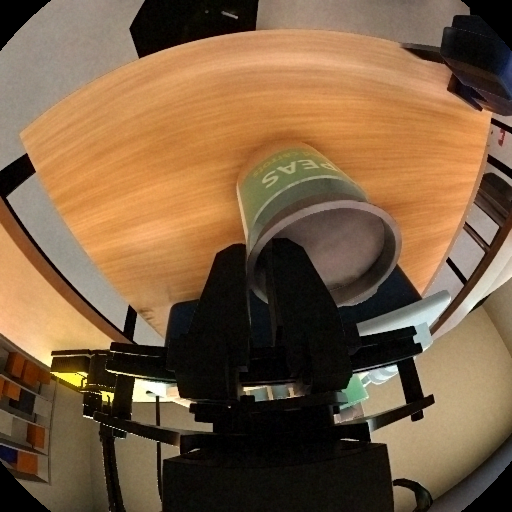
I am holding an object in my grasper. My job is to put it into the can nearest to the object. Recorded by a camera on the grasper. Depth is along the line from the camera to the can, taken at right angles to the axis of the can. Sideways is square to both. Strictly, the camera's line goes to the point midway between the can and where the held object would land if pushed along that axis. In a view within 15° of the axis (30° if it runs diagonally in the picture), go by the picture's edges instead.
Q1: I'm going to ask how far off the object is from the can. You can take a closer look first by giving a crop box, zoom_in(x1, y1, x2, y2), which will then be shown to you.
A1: zoom_in(190, 120, 450, 380)
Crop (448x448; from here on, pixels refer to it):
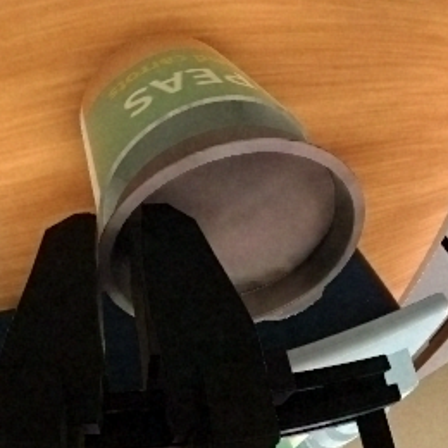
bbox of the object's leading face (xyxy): [110, 124, 334, 295]
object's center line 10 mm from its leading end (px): (238, 258)
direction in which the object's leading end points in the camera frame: [-0.04, -0.72, 0.69]
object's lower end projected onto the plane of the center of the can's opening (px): (215, 204)
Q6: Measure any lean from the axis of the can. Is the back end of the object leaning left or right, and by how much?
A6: Left, 7°
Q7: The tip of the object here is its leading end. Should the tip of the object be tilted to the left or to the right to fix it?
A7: The tip should be tilted to the left.
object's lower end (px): (228, 228)
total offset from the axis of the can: 0.2 mm
